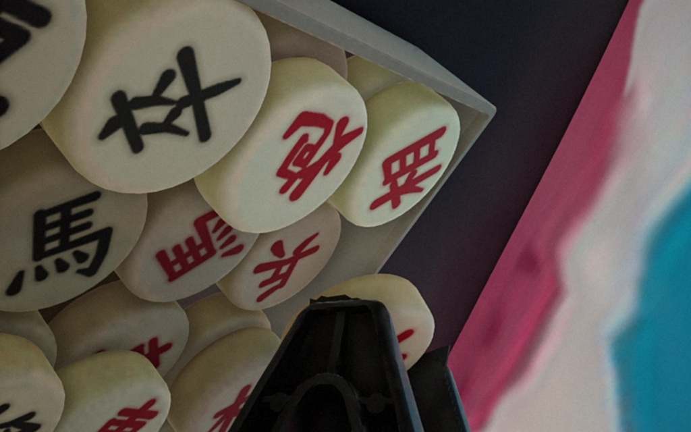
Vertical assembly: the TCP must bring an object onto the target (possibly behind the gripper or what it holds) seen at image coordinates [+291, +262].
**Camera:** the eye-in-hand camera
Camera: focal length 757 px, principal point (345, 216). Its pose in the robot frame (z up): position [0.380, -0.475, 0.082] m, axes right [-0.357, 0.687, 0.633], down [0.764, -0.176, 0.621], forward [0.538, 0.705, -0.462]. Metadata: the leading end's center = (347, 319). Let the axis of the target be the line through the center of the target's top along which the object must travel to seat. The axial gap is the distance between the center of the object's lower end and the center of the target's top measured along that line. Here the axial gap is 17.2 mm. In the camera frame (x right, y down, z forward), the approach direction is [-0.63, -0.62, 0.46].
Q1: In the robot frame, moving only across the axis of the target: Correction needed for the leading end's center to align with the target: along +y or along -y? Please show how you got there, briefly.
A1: Move right ≈ -0.5 mm, along [-0.73, 0.69, 0.00]
Move to the far side ≈ 2.6 mm, along [0.69, 0.73, 0.00]
y: -0.5 × 0.69 + 2.6 × 0.73 = 1.6 mm
Answer: +y
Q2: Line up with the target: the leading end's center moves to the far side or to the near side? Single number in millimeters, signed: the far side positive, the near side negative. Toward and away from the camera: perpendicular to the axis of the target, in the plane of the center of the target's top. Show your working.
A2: Leading end at (347, 319), target at (291, 262)
Gap along the axis ≈ 17.2 mm
Pushed straight on, it lands at (288, 256)
Its miss has a component of 6.4 px to the near side
Scale that way ≈ 2.5 px/mm
Offset = 6.4 / 2.5 = 2.6 mm
Answer: 2.6
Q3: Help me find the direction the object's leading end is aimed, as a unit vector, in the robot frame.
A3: [-0.07, 0.27, -0.96]
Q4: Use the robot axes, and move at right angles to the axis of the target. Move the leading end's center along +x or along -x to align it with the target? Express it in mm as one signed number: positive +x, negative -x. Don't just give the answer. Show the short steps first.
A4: Move right ≈ -0.5 mm, along [-0.73, 0.69, 0.00]
Move to the far side ≈ 2.6 mm, along [0.69, 0.73, 0.00]
x: -0.5 × -0.73 + 2.6 × 0.69 = 2.2 mm
Answer: 2.2
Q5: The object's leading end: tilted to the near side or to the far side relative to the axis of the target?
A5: Far side
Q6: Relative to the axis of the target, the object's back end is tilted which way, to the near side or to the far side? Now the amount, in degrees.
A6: 9 degrees to the near side
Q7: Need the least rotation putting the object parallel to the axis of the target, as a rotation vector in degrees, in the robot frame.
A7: [-16, -4, 0]
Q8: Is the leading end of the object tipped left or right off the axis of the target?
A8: Right
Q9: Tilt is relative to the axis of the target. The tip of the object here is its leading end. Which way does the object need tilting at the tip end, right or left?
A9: Left
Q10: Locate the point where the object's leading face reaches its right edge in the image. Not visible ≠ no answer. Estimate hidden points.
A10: (411, 280)
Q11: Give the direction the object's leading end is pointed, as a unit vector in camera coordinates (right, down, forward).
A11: [-0.39, -0.70, 0.60]
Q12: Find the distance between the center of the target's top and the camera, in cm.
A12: 14.4 cm
